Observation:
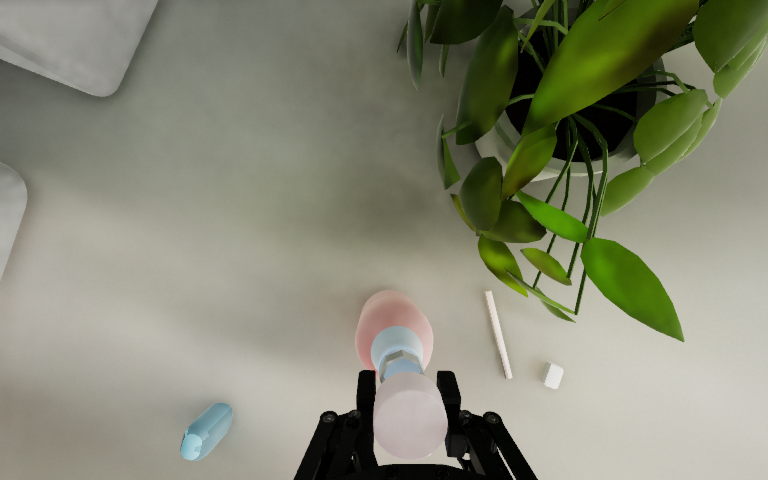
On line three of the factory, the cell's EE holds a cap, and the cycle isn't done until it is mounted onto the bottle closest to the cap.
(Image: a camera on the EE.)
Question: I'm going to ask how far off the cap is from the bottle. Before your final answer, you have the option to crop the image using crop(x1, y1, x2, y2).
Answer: crop(340, 320, 480, 460)
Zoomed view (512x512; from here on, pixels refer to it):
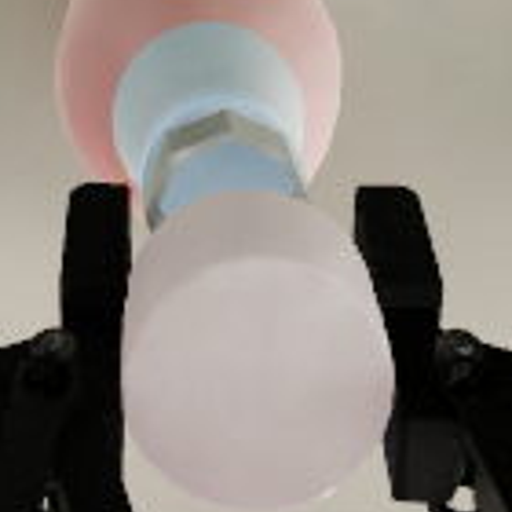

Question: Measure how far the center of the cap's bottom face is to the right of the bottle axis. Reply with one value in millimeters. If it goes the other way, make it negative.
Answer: -0.3

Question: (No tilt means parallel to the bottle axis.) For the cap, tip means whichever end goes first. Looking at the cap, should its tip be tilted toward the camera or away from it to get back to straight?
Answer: away

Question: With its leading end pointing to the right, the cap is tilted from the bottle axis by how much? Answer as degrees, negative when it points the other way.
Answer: 3

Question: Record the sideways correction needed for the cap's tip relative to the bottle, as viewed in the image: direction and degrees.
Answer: Left, 3°

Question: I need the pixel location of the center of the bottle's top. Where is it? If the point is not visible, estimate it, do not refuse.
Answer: (230, 217)

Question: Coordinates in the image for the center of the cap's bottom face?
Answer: (248, 308)

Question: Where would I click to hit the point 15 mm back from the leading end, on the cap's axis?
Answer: (257, 383)

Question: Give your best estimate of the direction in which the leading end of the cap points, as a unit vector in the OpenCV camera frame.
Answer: [0.00, -0.09, 1.00]

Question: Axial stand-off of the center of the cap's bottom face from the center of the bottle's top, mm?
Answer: 32.3 mm

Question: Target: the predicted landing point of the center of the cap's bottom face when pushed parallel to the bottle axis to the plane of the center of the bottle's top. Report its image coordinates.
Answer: (228, 220)
